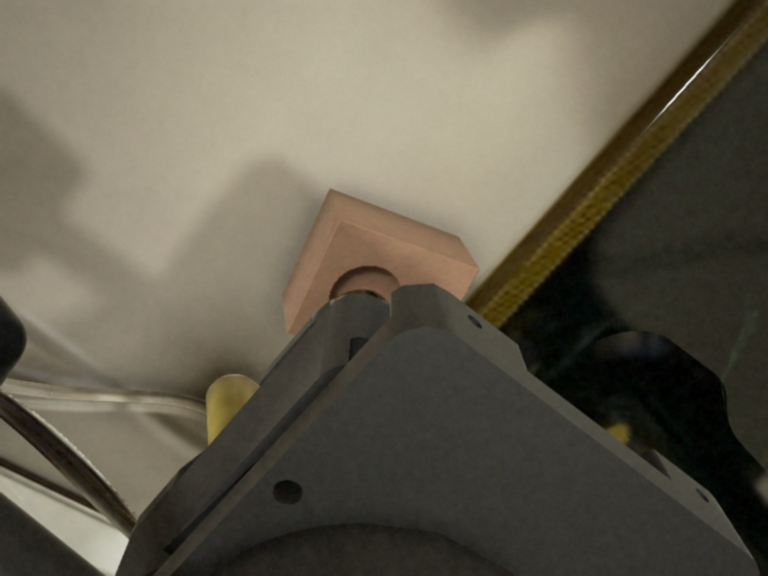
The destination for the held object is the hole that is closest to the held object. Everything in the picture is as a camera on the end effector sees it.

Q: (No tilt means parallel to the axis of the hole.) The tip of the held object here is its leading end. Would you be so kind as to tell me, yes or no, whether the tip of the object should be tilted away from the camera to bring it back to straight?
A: Yes

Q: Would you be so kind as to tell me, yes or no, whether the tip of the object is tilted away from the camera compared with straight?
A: No

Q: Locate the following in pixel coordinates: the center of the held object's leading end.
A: (355, 317)

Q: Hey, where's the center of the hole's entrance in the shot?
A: (365, 298)

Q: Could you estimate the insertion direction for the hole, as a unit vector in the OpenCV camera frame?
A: [-0.19, -0.48, 0.86]

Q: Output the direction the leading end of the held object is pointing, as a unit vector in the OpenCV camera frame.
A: [-0.28, -0.59, 0.76]

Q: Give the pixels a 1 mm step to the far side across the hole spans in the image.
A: 2.8

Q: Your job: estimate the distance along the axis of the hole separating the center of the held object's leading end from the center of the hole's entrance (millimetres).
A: 9 mm

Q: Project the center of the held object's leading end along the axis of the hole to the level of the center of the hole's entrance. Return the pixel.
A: (351, 301)

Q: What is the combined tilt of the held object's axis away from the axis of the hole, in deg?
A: 10°
